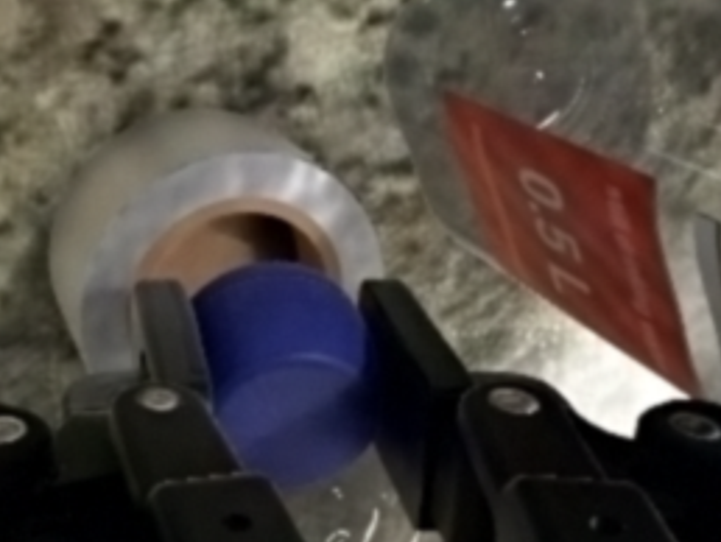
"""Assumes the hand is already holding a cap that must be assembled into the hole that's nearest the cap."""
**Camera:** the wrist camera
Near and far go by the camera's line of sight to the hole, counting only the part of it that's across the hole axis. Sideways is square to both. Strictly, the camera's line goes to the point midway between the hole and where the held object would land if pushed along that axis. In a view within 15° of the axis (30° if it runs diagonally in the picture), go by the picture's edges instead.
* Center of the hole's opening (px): [236, 304]
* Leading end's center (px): [263, 333]
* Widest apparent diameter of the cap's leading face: 185 px
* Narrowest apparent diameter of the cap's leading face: 143 px
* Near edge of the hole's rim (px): [180, 236]
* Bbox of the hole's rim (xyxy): [141, 211, 327, 392]
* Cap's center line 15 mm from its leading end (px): [281, 394]
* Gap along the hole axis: 15 mm
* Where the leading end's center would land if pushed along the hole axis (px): [232, 295]
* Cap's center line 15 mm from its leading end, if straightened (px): [300, 377]

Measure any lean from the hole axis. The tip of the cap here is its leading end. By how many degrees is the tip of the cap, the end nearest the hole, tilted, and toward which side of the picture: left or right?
15° to the right

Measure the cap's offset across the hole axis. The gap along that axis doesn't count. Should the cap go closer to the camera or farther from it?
Farther

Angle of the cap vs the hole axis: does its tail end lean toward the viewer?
No

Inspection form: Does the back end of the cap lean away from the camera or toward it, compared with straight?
The back end leans 3° away from the camera.
